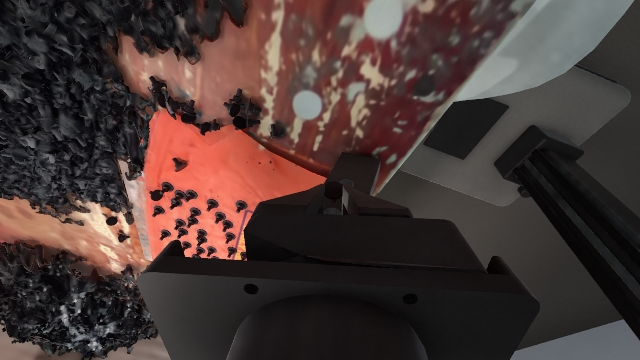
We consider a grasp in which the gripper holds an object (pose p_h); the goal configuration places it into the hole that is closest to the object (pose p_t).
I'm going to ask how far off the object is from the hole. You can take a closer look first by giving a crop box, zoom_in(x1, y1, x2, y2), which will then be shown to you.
zoom_in(290, 160, 390, 260)
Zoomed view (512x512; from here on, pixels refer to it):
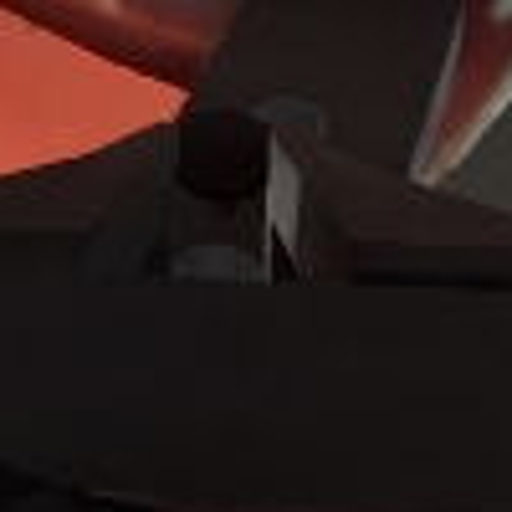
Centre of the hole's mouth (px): (217, 275)
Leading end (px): (221, 209)
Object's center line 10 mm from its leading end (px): (223, 165)
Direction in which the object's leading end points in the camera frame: [0.02, 0.64, 0.77]
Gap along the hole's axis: 15 mm
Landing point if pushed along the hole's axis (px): (218, 286)
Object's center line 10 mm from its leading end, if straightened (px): (223, 153)

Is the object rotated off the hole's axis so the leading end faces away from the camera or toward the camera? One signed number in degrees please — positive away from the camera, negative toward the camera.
12

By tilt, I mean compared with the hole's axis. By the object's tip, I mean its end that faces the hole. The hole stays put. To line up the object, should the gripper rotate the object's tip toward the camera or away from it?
Rotate the tip 12° toward the camera.

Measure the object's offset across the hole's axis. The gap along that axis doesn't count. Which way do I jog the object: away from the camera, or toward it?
away

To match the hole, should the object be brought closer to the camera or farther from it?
Farther

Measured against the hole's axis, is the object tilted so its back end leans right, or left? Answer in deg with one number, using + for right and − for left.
0
